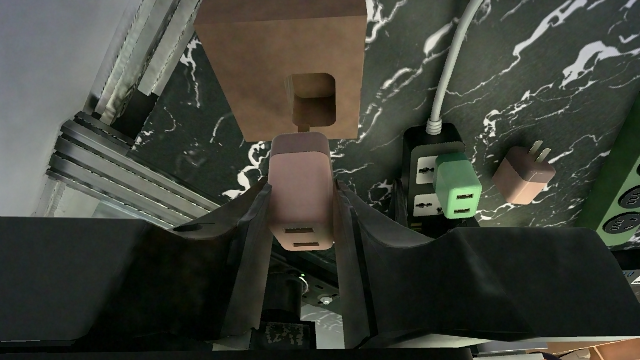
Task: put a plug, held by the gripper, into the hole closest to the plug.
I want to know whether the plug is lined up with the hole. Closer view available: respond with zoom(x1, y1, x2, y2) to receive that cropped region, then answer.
zoom(200, 30, 460, 290)
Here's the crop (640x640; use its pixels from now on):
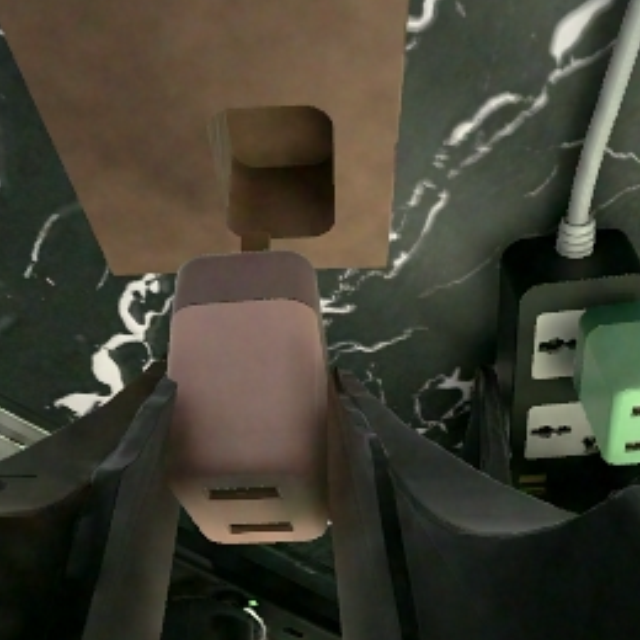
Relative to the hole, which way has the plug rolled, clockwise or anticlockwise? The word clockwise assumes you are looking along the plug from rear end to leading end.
Anticlockwise
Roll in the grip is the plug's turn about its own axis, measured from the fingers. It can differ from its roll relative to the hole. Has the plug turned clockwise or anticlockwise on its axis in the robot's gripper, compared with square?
Anticlockwise
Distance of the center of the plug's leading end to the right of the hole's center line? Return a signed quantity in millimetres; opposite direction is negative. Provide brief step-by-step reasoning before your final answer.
Leading end at (260, 251), hole at (275, 179)
Gap along the axis ≈ 22.5 mm
Pushed straight in, it lands at (263, 178)
Its miss has a component of 11.8 px to the left
Scale that way ≈ 4.15 px/mm
Offset = 11.8 / 4.15 = 2.8 mm
Answer: -2.8
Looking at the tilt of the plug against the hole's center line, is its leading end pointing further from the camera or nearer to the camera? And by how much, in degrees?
Further, 1°
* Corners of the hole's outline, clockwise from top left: (202, 109), (333, 103), (335, 236), (229, 240)
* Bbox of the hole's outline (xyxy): [202, 103, 335, 240]
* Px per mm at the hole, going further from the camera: 3.1
